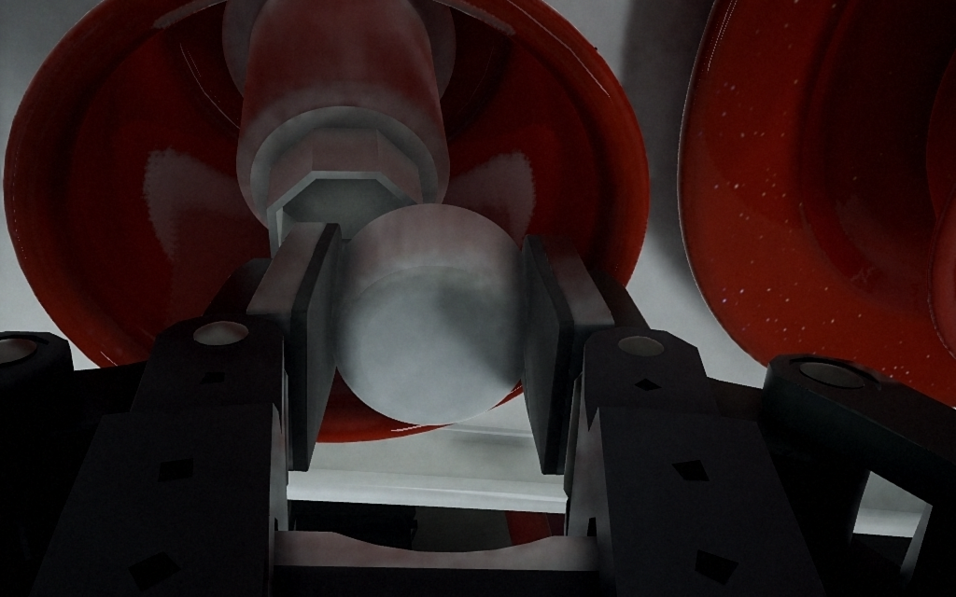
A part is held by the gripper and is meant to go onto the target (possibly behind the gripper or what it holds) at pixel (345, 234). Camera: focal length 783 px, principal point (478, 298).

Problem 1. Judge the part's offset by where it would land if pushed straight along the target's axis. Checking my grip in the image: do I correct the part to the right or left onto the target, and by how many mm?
Left, 13.1 mm
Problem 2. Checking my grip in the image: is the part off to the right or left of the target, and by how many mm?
Right, 13.1 mm
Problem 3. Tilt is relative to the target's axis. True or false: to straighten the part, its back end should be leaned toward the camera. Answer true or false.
false
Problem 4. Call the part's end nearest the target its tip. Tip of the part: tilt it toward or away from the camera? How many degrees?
Toward, 16°
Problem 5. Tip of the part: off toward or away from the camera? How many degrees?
Away, 16°
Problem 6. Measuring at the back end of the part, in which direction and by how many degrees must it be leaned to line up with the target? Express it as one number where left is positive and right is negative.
-5°
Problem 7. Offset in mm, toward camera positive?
-6.3 mm
